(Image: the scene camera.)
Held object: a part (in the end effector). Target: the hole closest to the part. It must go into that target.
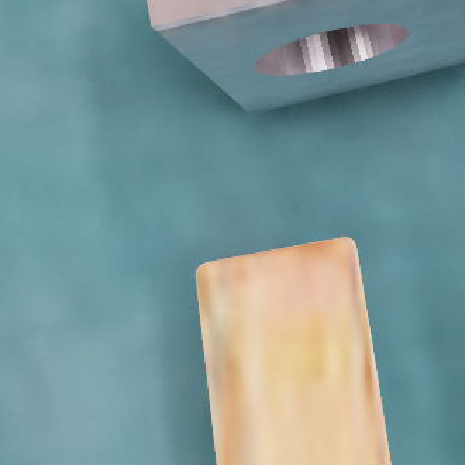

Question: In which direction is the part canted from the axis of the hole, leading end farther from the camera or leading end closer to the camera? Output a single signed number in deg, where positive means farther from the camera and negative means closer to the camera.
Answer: -1
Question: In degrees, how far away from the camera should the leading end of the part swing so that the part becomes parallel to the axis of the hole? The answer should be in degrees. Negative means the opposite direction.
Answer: 1
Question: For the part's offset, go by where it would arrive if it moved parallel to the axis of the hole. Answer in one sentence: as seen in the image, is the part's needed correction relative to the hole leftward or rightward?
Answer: Its needed correction is rightward.
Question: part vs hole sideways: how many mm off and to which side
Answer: 16.5 mm, left
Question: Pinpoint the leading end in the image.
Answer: [275, 249]
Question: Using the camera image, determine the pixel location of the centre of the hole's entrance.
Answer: [332, 51]
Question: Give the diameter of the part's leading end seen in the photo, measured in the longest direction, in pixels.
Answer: 162
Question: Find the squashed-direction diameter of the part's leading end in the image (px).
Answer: 2
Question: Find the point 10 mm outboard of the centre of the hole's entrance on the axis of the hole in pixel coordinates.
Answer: [345, 105]
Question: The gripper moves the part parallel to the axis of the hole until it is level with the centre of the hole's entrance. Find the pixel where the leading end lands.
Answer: [239, 70]
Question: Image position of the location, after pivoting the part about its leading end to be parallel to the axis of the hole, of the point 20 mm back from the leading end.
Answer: [301, 377]
